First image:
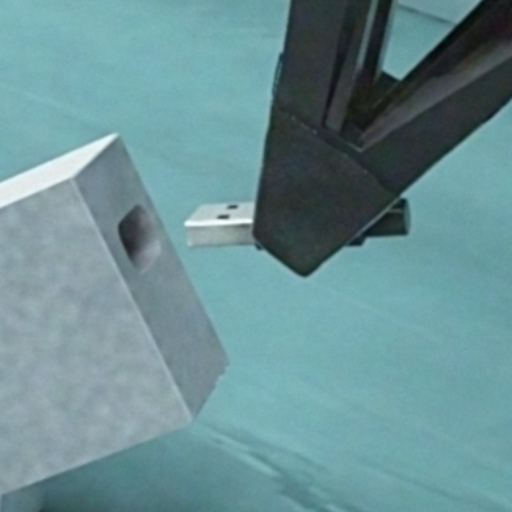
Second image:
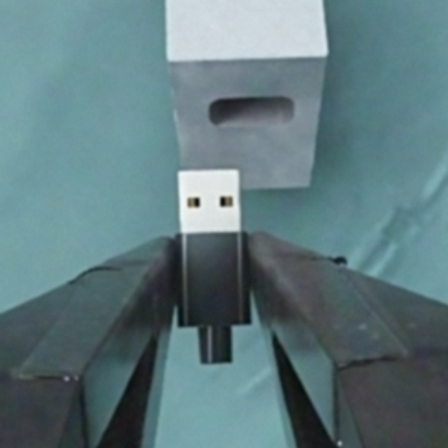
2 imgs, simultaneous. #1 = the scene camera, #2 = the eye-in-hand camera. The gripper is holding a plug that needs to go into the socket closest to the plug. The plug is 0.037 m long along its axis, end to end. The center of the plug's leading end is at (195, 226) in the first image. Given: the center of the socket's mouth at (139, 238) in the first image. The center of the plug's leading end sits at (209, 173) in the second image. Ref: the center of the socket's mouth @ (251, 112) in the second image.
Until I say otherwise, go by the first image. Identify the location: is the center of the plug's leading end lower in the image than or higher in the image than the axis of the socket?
lower
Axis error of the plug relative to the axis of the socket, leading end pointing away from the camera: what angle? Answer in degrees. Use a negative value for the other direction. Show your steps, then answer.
If it were straight, the plug would be seen about 70° from end-on
It's seen about 74° from end-on
Its rear end leans 74 - 70 = 4° further from the camera, so its leading end points nearer to the camera
Final answer: -4
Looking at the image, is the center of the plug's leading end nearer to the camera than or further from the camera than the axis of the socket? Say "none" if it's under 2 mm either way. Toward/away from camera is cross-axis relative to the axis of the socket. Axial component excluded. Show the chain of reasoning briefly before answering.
The first image: leading end at (195, 226), socket at (139, 238)
The second image: leading end at (209, 173), socket at (251, 112)
Let g be the gap along the axis, d the offset away from the first image's camera, and s the offset downward in the first image
s ≈ 1.6 mm
In the first image it looks 9.6 mm out along the axis: 0.93 g + 0.37 d = 9.6
In the second image it looks -9.0 mm across the axis (right is positive): 0.98 d - 0.22 s = -9.0
Solving: g = 13.8 mm, d = -8.8 mm
Final answer: nearer
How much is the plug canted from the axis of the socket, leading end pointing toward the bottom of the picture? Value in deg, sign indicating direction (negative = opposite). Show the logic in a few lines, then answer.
Leading end at (195, 226)
30 mm back along its center line: (366, 218)
If it were straight, that would be at (351, 161)
The difference has a component of 58.3 px toward the bottom of the picture
At about 5.99 px/mm, that's 58.3 / 5.99 = 9.7 mm
Its rear end leans asin(9.7 / 30) = 19° that way, so its leading end points toward the top of the picture
Final answer: -19
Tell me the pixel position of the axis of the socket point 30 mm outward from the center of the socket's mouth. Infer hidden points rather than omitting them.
(289, 177)
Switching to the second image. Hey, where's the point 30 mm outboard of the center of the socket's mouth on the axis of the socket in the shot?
(260, 245)
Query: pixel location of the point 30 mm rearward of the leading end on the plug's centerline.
(214, 327)
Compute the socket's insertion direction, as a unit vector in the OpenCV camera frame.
[-0.06, -0.92, 0.39]
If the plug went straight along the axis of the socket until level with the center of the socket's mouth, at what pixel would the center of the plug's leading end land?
(206, 113)
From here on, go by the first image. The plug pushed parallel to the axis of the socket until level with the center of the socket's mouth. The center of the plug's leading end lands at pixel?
(126, 254)
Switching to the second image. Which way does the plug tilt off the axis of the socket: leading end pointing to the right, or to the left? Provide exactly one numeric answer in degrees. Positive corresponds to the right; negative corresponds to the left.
1
